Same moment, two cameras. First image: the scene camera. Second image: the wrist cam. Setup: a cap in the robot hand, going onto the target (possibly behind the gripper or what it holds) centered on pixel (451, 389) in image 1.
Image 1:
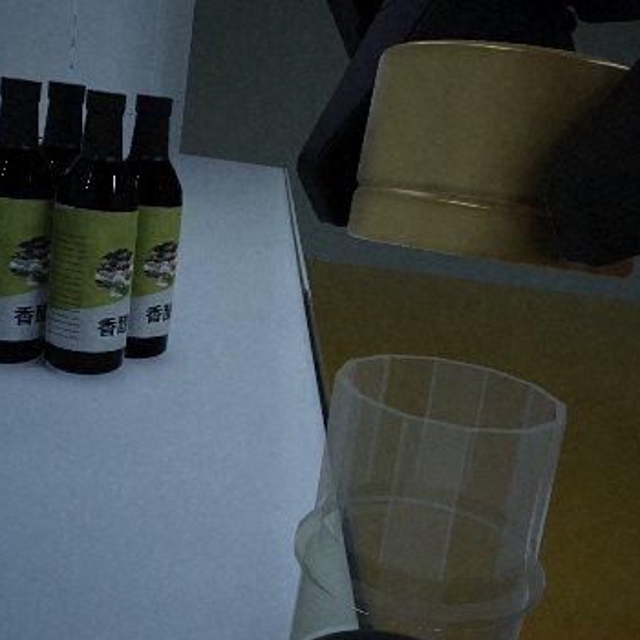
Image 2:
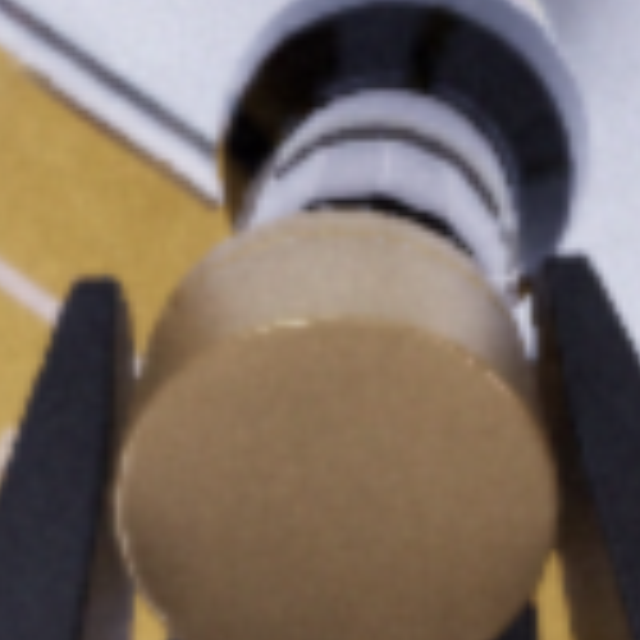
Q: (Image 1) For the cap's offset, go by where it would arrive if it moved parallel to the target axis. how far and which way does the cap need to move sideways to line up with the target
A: 1.3 mm left

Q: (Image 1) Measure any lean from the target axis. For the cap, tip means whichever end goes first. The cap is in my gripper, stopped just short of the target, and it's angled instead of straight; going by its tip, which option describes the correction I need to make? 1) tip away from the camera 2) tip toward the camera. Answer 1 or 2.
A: 1

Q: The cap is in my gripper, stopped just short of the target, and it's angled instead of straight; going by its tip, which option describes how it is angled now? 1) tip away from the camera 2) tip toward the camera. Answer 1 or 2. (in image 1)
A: 2
